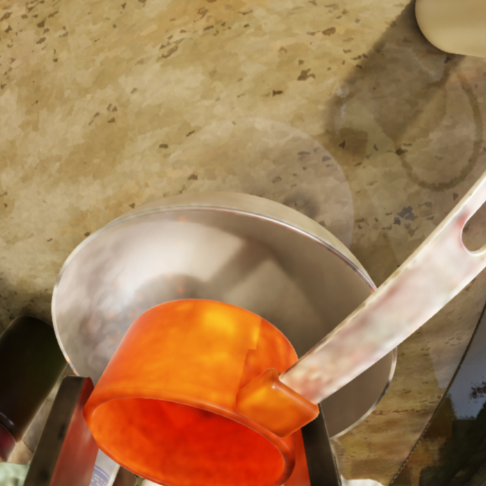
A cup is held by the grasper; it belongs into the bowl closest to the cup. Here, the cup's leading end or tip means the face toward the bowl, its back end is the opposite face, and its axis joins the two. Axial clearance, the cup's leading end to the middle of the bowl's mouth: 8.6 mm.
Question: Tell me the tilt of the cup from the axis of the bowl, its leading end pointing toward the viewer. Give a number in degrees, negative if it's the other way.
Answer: 0.6
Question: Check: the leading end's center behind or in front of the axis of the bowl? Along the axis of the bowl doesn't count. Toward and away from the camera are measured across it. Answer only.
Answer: in front
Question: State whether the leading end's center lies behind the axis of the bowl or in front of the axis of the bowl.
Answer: in front
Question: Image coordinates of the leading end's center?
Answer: (211, 361)
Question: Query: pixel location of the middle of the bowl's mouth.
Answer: (212, 373)
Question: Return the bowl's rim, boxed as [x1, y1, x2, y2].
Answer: [55, 211, 393, 455]
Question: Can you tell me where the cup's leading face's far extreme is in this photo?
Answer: (200, 405)
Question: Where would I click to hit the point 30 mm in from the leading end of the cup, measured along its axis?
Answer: (185, 450)
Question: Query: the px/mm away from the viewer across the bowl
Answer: 1.8
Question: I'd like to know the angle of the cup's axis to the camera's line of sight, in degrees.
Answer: 50.6°
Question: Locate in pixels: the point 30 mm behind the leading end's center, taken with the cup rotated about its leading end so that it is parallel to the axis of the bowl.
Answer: (186, 450)
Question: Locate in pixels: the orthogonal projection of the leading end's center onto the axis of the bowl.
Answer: (207, 392)
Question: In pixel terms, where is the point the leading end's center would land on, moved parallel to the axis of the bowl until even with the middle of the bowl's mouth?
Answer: (217, 341)
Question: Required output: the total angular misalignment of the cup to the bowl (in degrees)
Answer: 0.8°
